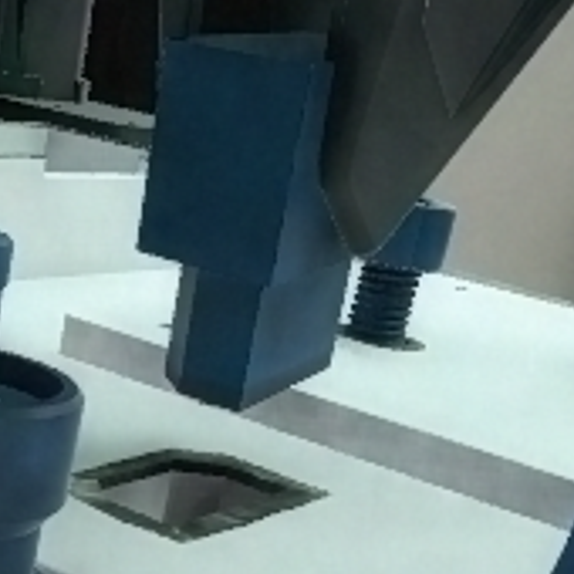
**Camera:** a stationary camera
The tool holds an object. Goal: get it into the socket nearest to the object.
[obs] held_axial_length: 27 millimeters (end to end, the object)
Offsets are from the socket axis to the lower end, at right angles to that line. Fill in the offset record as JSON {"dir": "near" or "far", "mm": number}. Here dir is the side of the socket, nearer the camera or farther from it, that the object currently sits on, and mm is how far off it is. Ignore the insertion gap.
{"dir": "far", "mm": 8}
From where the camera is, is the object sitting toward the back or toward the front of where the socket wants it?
back
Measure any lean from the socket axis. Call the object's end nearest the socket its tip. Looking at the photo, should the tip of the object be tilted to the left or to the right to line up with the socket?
To the left.
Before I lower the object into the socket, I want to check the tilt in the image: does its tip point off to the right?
Yes
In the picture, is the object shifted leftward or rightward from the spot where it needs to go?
It's shifted rightward.
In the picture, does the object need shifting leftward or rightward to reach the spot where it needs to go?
It needs shifting leftward.
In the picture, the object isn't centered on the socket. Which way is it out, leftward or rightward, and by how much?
Rightward, 3 mm
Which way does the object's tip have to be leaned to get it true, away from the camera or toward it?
Toward
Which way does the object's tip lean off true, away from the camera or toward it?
Away
